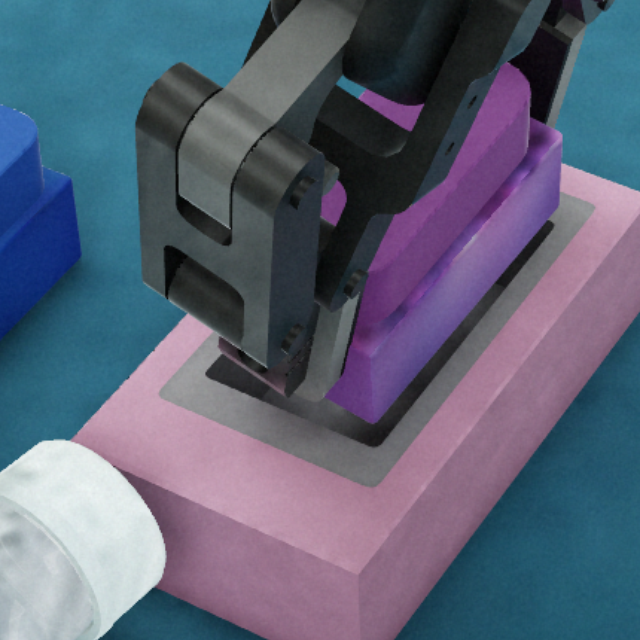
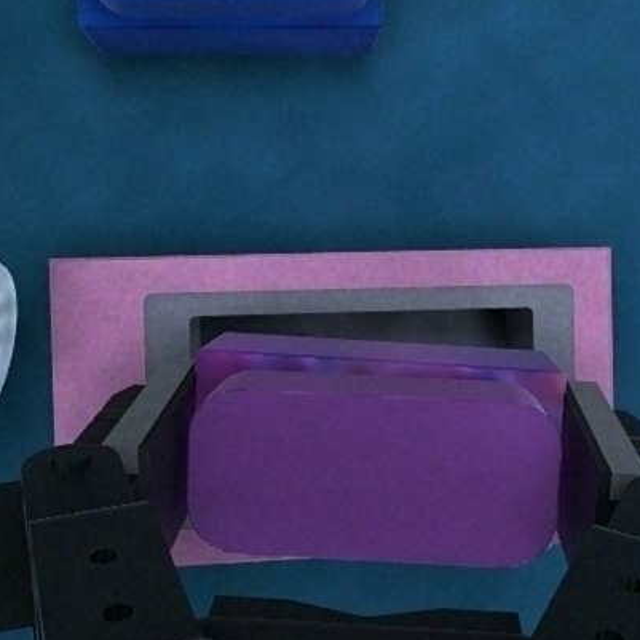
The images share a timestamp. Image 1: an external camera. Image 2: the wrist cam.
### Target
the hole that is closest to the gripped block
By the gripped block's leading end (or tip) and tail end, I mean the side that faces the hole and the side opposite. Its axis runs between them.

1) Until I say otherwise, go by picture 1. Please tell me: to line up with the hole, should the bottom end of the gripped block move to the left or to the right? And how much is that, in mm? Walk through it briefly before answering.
Leading end at (402, 276), hole at (386, 297)
Gap along the axis ≈ 4.8 mm
Pushed straight in, it lands at (402, 296)
Its miss has a component of 16.5 px to the right
Scale that way ≈ 5.41 px/mm
Offset = 16.5 / 5.41 = 3.0 mm
Final answer: 3.0 mm left
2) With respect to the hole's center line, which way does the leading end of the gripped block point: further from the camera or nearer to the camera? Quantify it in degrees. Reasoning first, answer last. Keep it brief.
Leading end at (402, 276)
10 mm back along its center line: (401, 242)
If it were straight, that would be at (401, 236)
The difference has a component of 5.4 px nearer to the camera
At about 3.73 px/mm, that's 5.4 / 3.73 = 1.4 mm
Its tail end leans asin(1.4 / 10) = 8° that way, so its leading end points further from the camera
Final answer: 8 degrees further
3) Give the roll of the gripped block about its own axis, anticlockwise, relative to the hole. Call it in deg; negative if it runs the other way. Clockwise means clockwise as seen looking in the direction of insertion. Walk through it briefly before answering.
Across its leading end, its midline runs from (334, 240) to (471, 314)
Matched to the hole, that would run from (330, 244) to (475, 310)
So it's rolled about 4° clockwise
Final answer: -4
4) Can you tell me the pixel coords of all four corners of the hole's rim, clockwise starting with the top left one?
(393, 161), (559, 224), (376, 449), (202, 375)
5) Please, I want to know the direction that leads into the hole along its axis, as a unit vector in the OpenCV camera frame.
[0.01, 0.73, 0.68]
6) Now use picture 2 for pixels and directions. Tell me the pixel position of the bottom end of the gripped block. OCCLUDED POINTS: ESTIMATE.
(379, 420)
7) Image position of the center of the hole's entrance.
(366, 404)
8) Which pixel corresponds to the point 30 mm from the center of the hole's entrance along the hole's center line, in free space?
(385, 432)
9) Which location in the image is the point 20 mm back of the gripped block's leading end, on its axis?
(378, 449)
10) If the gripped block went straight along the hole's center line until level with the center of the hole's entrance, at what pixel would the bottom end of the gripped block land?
(376, 416)
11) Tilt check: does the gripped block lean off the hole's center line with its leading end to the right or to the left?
Right
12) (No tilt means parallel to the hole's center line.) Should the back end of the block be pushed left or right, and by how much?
Right, 7°
